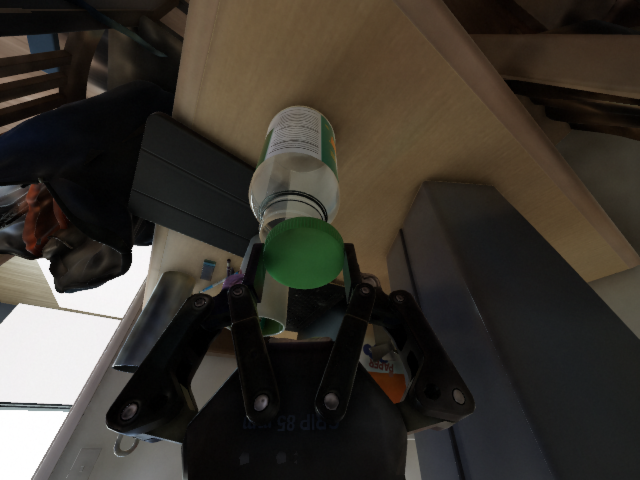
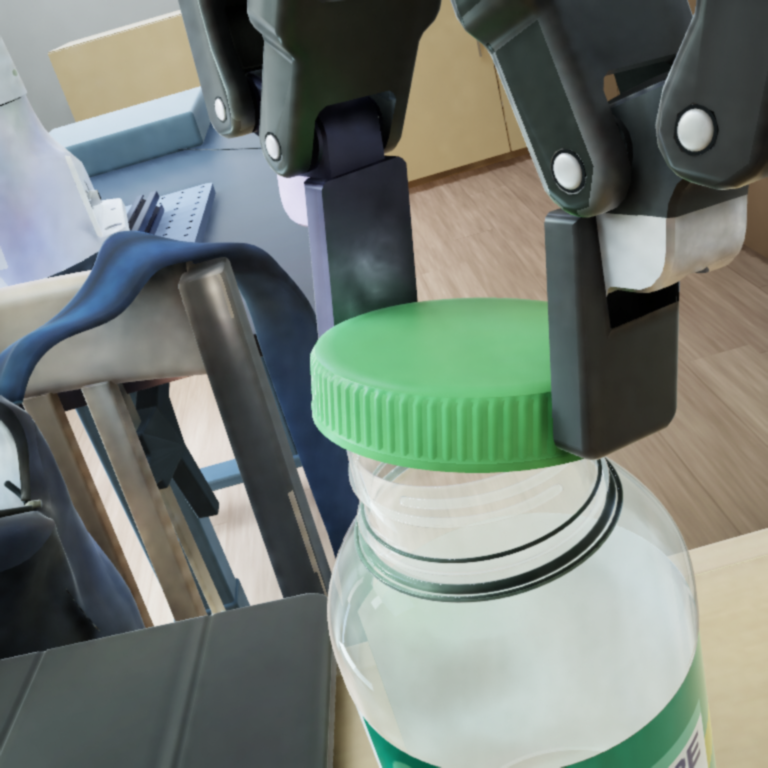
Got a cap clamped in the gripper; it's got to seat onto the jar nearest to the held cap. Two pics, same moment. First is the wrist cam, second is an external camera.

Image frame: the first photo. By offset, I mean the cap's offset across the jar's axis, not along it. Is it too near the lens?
No
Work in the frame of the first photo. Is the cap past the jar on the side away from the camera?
Yes
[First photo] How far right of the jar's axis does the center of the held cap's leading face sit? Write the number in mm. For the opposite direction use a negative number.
+10.8
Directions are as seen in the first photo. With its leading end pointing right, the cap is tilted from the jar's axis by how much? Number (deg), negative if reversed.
0.0
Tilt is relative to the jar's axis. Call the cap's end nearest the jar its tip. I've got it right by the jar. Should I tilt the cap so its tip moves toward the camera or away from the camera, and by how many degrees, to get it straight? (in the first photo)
Tip toward the camera, 14.2°
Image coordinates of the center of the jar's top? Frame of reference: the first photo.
(291, 238)
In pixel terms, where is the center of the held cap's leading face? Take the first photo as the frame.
(304, 251)
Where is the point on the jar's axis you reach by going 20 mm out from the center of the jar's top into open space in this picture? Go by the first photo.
(288, 260)
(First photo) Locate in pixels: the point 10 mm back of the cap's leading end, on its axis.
(304, 259)
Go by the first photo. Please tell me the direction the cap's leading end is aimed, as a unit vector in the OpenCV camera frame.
[-0.03, -0.58, 0.81]
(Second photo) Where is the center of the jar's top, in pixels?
(461, 416)
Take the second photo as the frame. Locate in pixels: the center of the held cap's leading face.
(475, 401)
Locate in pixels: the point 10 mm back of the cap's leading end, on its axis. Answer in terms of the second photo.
(475, 348)
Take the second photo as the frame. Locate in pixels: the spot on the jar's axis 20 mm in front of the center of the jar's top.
(439, 326)
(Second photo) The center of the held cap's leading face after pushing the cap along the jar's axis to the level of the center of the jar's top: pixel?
(485, 440)
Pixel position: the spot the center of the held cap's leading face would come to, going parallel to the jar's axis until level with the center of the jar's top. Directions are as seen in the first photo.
(305, 242)
